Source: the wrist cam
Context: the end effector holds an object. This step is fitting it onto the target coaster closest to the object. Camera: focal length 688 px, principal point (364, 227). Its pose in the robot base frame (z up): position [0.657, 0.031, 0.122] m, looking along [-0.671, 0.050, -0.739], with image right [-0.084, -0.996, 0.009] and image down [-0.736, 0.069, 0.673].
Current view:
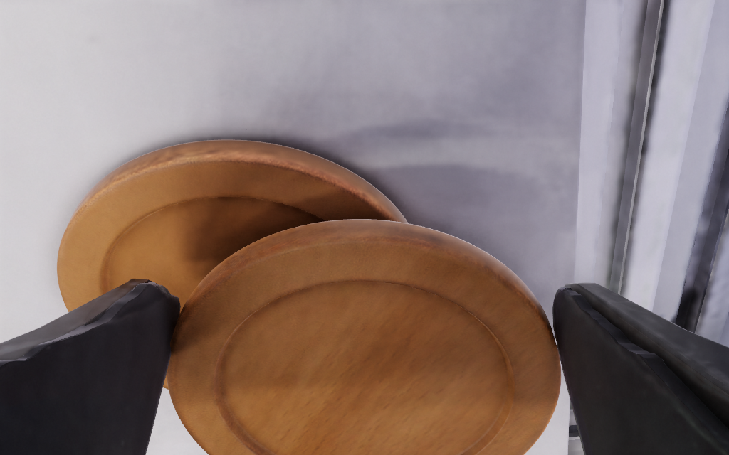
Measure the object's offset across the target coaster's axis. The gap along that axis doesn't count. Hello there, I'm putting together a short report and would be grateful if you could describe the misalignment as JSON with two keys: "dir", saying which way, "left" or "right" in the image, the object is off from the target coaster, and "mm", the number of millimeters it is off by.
{"dir": "right", "mm": 30.1}

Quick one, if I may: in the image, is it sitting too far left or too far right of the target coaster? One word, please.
right

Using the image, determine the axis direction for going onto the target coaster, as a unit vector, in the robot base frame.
[0.00, 0.00, -1.00]

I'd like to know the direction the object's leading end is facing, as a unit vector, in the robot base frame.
[-0.13, -0.01, -0.99]

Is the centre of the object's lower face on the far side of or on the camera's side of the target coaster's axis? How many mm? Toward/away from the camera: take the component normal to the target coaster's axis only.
far side, 3.9 mm

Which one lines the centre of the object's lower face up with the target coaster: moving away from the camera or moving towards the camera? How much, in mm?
towards, 3.9 mm

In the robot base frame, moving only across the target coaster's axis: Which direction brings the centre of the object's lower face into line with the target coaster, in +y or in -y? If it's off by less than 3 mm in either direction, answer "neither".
+y

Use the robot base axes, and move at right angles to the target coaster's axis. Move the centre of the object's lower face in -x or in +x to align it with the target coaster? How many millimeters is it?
+x, 9.4 mm

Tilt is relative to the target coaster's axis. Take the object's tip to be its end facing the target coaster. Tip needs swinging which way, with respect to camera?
Toward the camera.

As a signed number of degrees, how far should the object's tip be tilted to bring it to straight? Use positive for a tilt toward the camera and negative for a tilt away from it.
+7°

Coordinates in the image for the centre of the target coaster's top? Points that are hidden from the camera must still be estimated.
(246, 304)

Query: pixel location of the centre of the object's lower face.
(364, 372)

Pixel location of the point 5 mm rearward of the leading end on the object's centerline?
(363, 388)

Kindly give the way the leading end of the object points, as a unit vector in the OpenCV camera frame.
[0.01, -0.58, 0.82]

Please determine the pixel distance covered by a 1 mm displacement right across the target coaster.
4.0

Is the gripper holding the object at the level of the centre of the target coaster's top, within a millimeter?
no

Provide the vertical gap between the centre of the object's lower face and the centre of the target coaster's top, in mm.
15.8 mm

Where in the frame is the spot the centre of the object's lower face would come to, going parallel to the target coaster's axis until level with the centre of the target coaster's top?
(363, 321)
